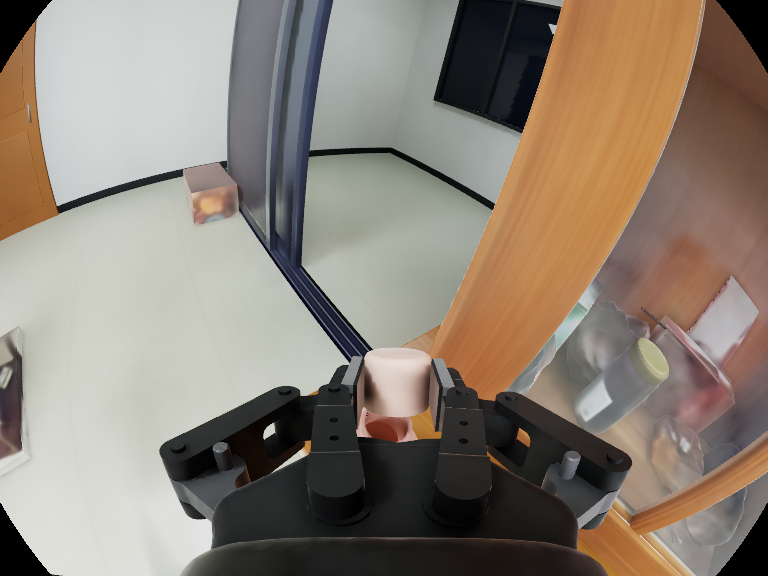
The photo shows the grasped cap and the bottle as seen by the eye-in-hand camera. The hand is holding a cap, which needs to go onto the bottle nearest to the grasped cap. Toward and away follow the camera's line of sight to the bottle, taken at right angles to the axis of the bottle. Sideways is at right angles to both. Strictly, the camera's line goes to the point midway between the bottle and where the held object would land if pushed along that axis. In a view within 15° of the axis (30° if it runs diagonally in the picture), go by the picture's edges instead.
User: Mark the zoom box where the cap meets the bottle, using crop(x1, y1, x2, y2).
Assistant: crop(290, 340, 450, 500)
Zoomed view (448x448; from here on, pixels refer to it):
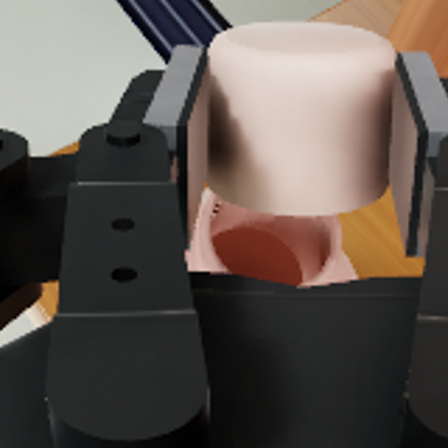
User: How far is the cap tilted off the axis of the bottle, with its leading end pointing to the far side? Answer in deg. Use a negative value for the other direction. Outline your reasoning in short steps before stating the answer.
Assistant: If it were straight, the cap would be seen about 31° from end-on
It's seen about 68° from end-on
Its rear end leans 68 - 31 = 37° to the far side, so its leading end points to the near side
Final answer: -37
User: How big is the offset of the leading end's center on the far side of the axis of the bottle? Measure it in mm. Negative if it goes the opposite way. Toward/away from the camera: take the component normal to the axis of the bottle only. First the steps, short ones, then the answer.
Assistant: Leading end at (297, 179), bottle at (272, 231)
Gap along the axis ≈ 21.2 mm
Pushed straight on, it lands at (273, 225)
Its miss has a component of 6.3 px to the far side
Scale that way ≈ 4.26 px/mm
Offset = 6.3 / 4.26 = 1.5 mm
Final answer: 1.5
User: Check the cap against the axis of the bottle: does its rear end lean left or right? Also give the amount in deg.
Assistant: left, 23 degrees
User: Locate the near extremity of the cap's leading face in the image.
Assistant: (253, 210)
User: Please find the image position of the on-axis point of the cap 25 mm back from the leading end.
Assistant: (302, 50)
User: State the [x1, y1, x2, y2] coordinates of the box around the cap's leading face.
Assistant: [206, 150, 388, 216]
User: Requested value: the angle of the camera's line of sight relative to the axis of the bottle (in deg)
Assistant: 27 degrees
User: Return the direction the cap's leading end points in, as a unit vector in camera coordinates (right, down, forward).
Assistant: [-0.03, 1.00, -0.01]
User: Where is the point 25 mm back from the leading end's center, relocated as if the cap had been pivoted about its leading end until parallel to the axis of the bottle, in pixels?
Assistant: (332, 110)
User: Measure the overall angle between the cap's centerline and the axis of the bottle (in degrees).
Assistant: 42 degrees
